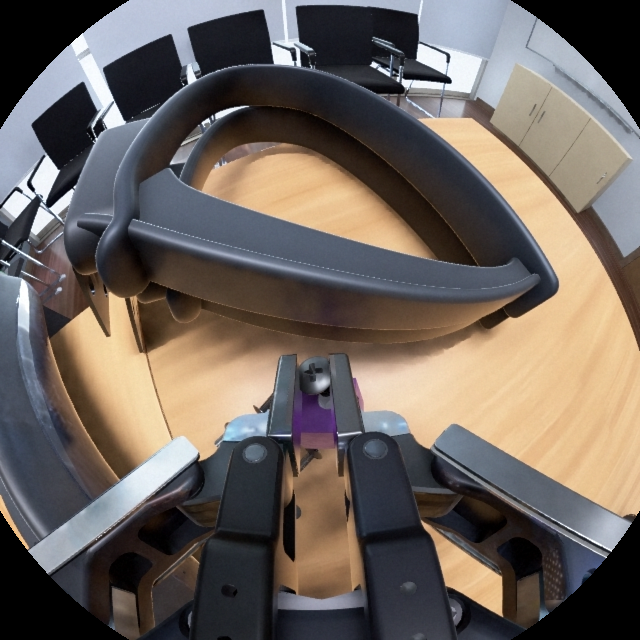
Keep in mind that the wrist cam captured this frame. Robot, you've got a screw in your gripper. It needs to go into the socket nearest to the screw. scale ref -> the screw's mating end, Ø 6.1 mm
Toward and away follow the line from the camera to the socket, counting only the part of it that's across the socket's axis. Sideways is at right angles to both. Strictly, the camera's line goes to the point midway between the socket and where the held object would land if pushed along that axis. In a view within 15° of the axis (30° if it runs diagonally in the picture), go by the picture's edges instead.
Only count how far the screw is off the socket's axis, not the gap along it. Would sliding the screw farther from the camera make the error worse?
No
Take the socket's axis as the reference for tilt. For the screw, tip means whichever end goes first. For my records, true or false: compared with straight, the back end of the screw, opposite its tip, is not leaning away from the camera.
True
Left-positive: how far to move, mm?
1 mm
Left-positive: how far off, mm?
-1 mm
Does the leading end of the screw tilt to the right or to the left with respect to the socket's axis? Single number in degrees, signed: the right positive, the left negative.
4.8
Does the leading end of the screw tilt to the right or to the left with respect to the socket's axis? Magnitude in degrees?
Right, 4.8°
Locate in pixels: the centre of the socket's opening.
(329, 398)
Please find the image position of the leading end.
(327, 390)
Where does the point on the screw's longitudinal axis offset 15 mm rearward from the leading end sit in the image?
(315, 376)
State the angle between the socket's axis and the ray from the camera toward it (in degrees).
30.6°
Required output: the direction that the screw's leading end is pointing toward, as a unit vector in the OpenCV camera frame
[0.31, 0.58, 0.75]
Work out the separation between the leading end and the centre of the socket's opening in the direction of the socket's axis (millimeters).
18 mm
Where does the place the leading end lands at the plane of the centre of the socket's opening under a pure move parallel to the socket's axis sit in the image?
(337, 408)
